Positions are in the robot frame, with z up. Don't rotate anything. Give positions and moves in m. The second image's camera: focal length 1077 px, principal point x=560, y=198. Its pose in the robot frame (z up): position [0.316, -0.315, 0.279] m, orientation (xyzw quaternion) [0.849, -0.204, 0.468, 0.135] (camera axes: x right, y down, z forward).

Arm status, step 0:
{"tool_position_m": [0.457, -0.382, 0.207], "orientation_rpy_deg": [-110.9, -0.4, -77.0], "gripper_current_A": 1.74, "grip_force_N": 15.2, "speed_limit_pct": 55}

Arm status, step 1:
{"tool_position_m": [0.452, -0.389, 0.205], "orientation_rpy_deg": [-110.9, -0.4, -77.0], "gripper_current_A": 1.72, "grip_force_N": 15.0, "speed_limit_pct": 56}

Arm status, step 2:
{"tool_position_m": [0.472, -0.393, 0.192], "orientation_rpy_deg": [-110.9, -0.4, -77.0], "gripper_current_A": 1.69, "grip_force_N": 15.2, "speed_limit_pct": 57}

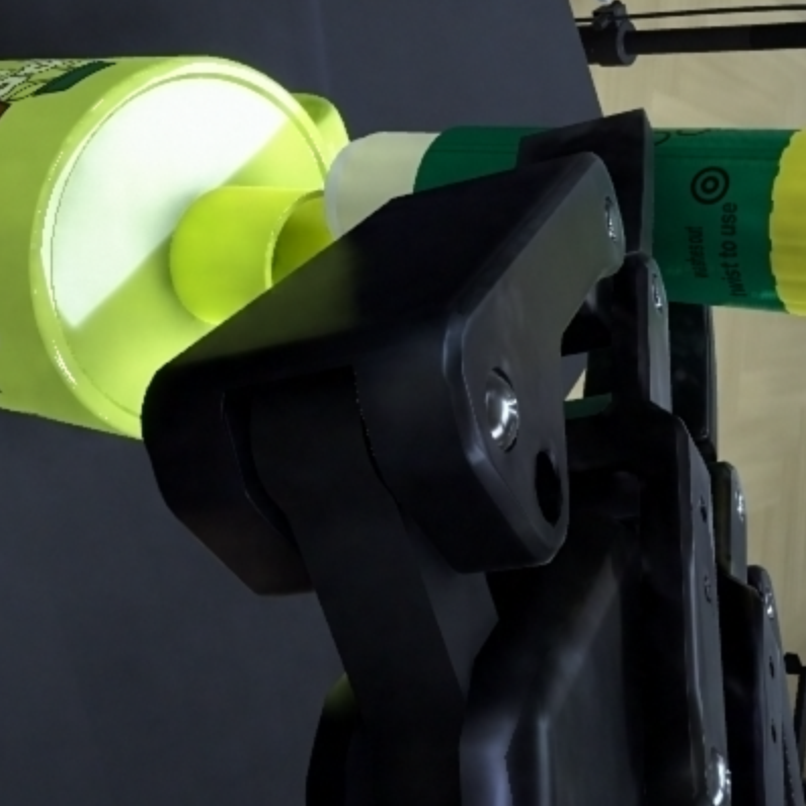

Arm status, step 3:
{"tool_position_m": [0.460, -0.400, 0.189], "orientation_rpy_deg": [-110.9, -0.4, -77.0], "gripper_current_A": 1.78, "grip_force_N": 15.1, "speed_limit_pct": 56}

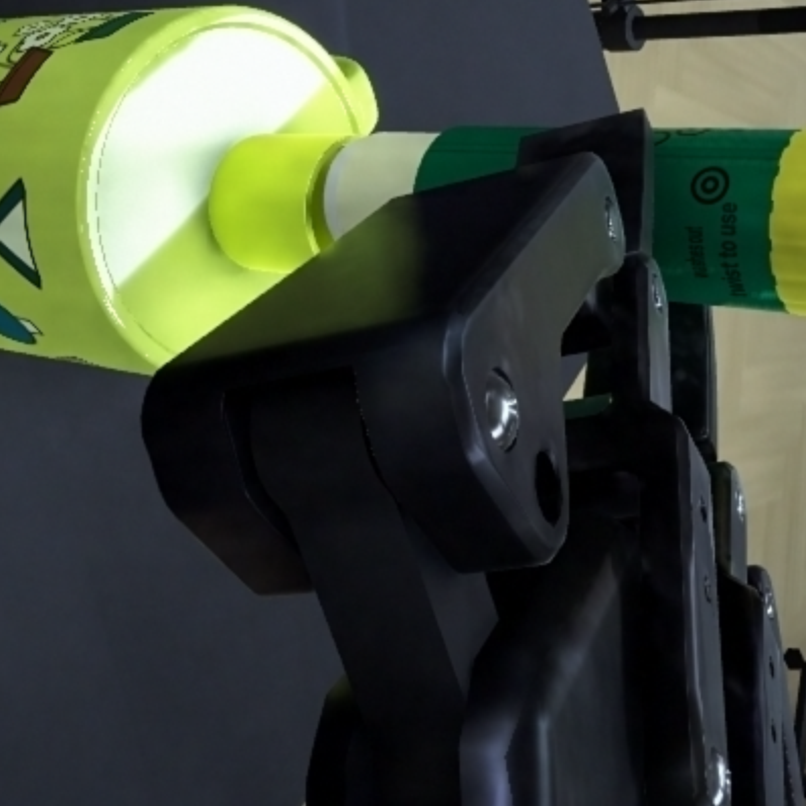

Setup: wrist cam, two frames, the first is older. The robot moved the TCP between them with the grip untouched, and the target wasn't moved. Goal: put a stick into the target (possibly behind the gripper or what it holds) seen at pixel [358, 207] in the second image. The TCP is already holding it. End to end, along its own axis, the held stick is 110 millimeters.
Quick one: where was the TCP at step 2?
[0.472, -0.393, 0.192]
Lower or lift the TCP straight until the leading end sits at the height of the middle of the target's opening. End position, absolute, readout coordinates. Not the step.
[0.460, -0.400, 0.186]
